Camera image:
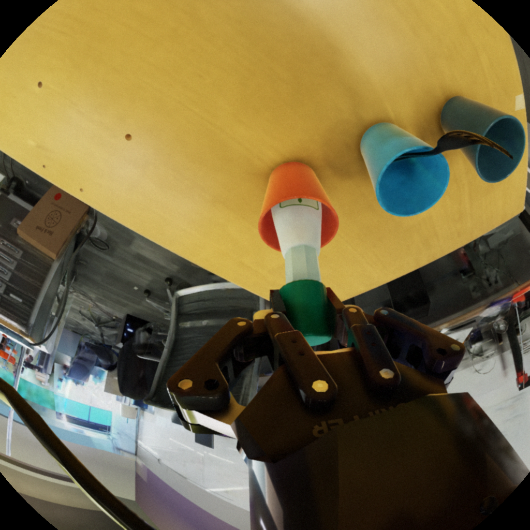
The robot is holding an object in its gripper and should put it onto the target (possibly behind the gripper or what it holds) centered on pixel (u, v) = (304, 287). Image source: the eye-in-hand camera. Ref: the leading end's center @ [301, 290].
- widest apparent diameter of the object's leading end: 48 px
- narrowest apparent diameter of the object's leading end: 21 px
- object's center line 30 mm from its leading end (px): [306, 330]
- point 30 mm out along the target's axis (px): [307, 323]
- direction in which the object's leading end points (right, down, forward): [-0.02, -0.84, 0.55]
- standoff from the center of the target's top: 9.5 mm
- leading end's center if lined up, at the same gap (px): [305, 298]
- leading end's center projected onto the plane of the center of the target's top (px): [301, 278]
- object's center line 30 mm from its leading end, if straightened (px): [304, 329]

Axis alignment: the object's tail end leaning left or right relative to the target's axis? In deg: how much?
right, 2°

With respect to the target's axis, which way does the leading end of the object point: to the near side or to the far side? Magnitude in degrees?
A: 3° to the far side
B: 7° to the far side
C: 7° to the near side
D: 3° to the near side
D

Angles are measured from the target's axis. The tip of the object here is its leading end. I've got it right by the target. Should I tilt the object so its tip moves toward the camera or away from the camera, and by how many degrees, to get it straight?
Tip away from the camera, 3°

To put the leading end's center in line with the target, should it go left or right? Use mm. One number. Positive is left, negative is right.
-1.9

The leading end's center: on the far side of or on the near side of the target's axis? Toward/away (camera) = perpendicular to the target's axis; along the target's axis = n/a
near side

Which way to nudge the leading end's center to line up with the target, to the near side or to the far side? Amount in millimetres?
far side, 13.3 mm
